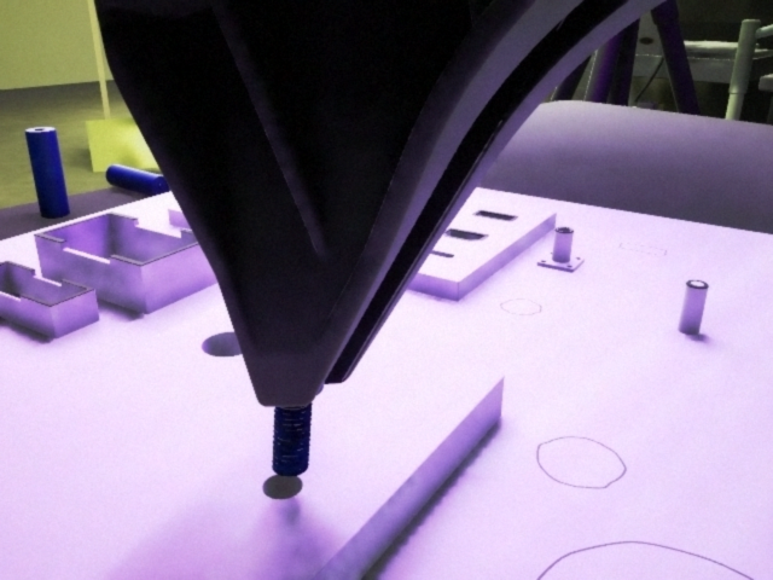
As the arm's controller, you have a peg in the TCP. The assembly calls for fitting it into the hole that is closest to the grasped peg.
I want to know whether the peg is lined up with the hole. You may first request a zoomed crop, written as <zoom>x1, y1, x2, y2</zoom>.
<zoom>220, 340, 380, 500</zoom>
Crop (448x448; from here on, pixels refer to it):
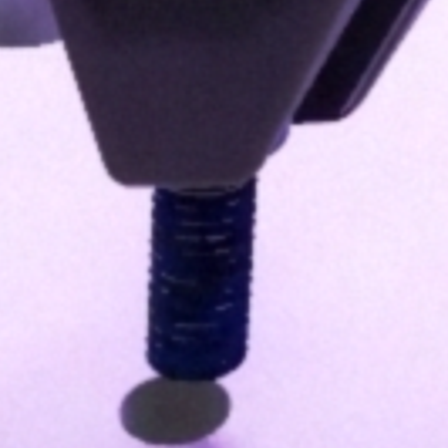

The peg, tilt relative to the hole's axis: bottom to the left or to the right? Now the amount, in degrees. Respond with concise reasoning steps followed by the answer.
Bottom at [196, 356]
10 mm back along its center line: [202, 245]
If it were straight, that would be at [190, 249]
The difference has a component of 11.5 px to the right
At about 13.17 px/mm, that's 11.5 / 13.17 = 0.9 mm
Its rear end leans asin(0.9 / 10) = 5° that way, so its bottom points to the left
Answer: 5° left

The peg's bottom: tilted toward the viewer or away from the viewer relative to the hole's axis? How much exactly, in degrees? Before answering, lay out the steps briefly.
If it were straight, the peg would be seen about 53° from end-on
It's seen about 56° from end-on
Its rear end leans 56 - 53 = 3° away from the viewer, so its bottom points toward the viewer
Answer: 3° toward

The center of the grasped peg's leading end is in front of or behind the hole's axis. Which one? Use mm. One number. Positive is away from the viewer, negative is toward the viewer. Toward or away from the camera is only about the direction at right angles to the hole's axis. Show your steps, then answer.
Bottom at [196, 356], hole at [175, 407]
Gap along the axis ≈ 7.0 mm
Pushed straight in, it lands at [200, 428]
Its miss has a component of 23.4 px toward the viewer
Scale that way ≈ 7.99 px/mm
Offset = 23.4 / 7.99 = 2.9 mm
Answer: -2.9

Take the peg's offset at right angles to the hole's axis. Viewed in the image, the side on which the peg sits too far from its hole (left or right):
Right
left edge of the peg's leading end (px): [145, 357]
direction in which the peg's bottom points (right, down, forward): [-0.09, 0.93, 0.34]
